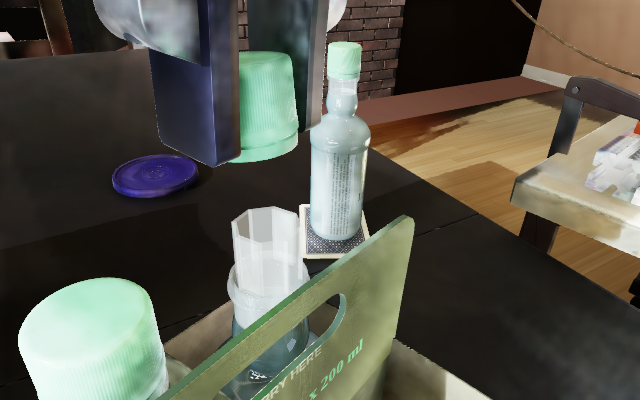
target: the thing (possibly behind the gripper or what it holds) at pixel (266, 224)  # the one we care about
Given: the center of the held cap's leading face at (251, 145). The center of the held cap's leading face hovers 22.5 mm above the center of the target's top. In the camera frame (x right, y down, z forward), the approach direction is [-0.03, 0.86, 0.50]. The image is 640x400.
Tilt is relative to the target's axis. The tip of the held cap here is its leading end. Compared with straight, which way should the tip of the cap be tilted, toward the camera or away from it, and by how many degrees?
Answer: Away from the camera, 4°
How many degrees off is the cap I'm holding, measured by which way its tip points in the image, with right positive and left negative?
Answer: 4°
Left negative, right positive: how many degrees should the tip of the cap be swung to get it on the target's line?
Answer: -4°
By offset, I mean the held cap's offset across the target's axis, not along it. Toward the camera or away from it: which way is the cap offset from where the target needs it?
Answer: Away
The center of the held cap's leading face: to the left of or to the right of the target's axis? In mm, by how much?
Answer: 3 mm left
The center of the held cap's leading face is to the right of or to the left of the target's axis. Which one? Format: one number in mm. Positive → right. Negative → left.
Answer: -3
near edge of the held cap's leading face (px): (251, 162)
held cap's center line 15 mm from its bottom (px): (244, 89)
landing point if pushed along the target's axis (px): (255, 216)
